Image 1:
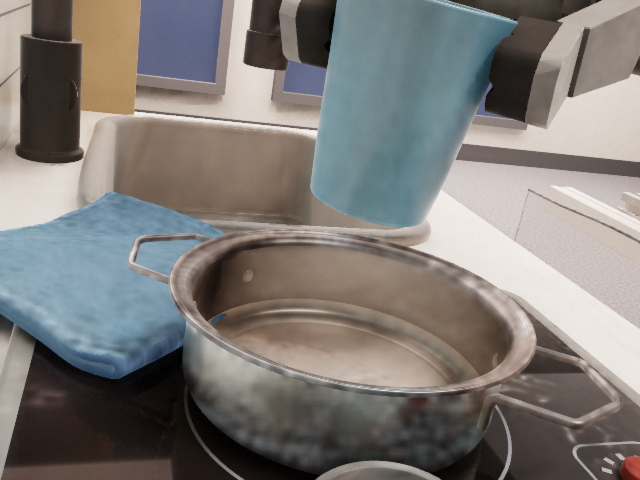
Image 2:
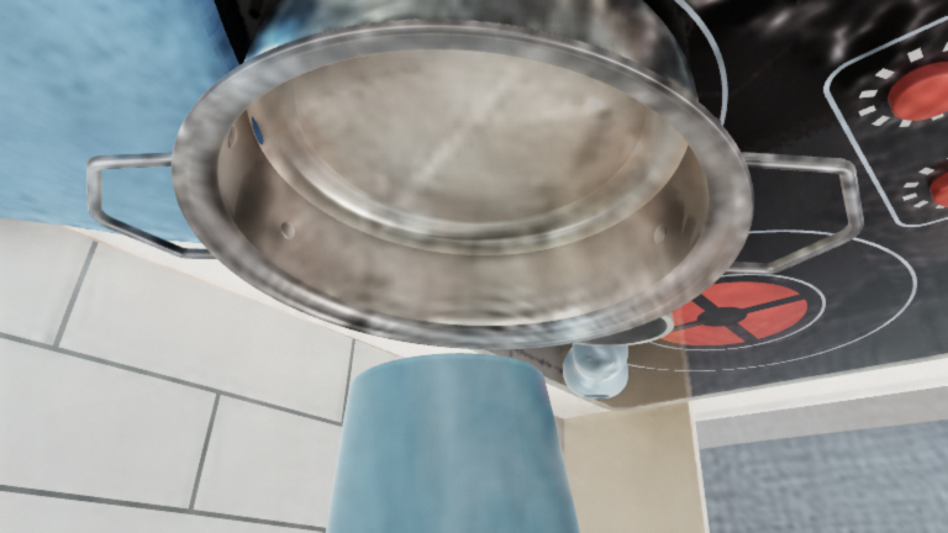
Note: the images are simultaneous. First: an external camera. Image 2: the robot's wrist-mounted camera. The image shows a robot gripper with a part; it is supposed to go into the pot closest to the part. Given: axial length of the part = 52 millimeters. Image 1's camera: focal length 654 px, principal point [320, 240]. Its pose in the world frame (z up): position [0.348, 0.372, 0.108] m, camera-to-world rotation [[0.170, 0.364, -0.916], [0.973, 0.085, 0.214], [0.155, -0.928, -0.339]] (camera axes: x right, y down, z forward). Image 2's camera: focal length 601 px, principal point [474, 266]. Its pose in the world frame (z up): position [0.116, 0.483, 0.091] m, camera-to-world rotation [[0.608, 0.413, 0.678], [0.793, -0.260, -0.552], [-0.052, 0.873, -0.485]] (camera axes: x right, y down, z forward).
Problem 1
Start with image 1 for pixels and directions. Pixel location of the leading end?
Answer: [368, 201]

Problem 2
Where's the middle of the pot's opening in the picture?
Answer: [349, 290]

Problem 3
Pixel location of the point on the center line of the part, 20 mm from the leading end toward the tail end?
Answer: [390, 128]

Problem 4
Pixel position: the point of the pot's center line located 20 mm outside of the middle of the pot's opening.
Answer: [361, 223]

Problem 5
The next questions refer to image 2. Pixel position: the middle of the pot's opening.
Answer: [453, 244]

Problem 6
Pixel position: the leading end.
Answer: [447, 386]

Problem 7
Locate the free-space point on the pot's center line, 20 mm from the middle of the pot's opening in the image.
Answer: [445, 346]

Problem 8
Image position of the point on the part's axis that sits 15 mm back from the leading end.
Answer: [451, 482]

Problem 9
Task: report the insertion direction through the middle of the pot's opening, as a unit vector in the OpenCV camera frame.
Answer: [0.05, -0.87, 0.49]

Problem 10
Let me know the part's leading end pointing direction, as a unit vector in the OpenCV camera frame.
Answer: [-0.06, -0.88, 0.48]

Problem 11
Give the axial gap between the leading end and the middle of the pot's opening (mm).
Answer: 26.7

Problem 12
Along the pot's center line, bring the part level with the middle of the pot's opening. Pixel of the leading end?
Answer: [458, 247]

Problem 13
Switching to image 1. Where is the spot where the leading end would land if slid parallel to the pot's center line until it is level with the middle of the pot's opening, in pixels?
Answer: [351, 292]

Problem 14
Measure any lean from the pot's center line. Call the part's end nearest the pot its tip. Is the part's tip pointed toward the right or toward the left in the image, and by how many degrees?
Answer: Toward the left, 5.5°

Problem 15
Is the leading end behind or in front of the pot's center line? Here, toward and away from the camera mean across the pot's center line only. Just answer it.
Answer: in front

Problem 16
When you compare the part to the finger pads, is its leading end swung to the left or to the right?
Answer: left

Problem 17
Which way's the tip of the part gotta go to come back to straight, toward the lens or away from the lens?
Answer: Toward

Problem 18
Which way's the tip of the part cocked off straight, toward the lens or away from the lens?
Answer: Away

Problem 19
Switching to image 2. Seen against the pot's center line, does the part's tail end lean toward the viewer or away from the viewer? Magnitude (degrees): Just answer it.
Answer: 0.2° away

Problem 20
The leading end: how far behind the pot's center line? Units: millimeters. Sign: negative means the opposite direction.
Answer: 0.6

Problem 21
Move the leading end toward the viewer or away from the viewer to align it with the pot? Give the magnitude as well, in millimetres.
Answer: 0.6 mm toward
